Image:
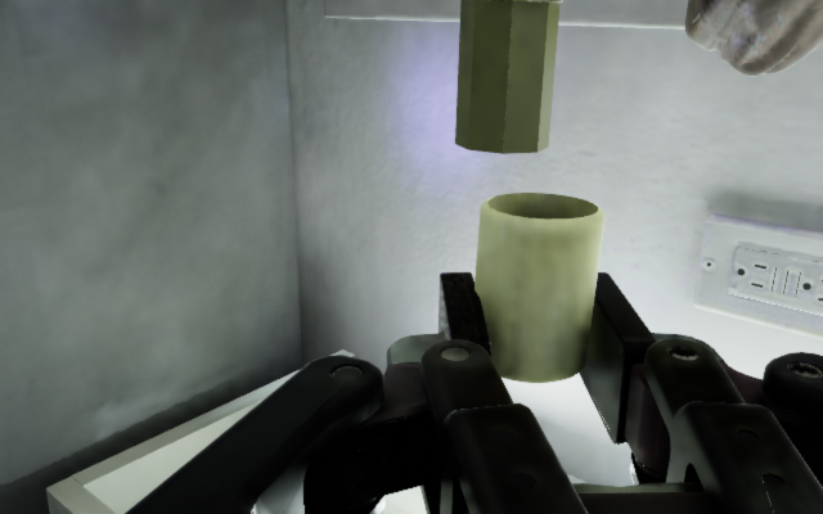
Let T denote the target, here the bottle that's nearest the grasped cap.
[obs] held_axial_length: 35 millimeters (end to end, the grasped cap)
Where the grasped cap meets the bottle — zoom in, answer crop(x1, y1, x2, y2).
crop(390, 90, 770, 470)
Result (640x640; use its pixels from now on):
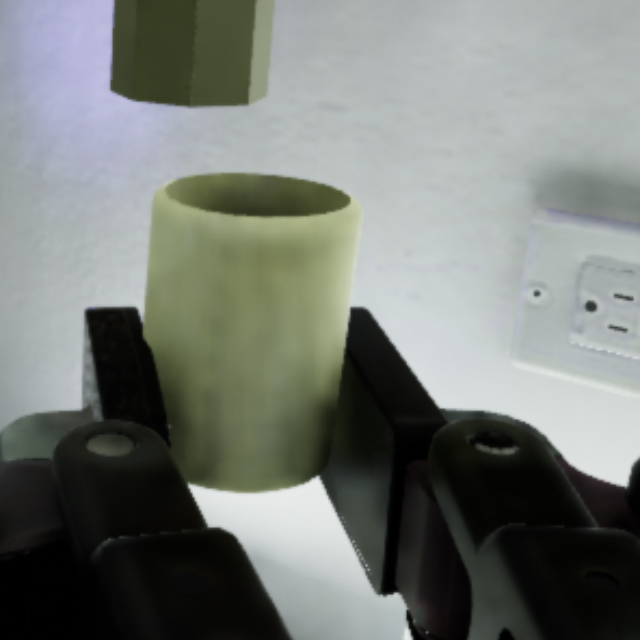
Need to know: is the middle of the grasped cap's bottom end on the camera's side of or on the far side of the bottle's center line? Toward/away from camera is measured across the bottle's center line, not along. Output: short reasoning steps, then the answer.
Leading end at [256, 193], bottle at [187, 93]
Gap along the axis ≈ 8.2 mm
Pushed straight on, it lands at [262, 125]
Its miss has a component of 28.4 px towards the camera
Scale that way ≈ 1.43 px/mm
Offset = 28.4 / 1.43 = 19.9 mm
=> camera's side
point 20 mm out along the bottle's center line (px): [178, 236]
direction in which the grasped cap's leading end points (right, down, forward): [0.02, -0.95, -0.31]
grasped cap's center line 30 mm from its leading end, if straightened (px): [238, 421]
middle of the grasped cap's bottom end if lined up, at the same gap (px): [183, 153]
